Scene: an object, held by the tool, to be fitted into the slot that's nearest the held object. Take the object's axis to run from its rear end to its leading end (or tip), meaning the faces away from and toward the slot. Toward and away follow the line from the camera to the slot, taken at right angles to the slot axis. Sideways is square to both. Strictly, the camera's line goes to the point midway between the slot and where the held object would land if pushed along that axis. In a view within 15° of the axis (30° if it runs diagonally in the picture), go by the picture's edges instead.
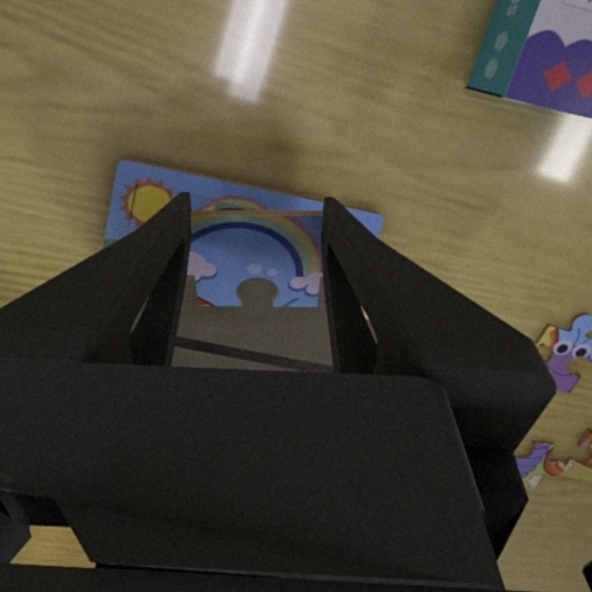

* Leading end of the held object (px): (257, 304)
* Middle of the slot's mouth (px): (251, 355)
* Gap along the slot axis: 26.0 mm
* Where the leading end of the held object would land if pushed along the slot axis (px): (239, 346)
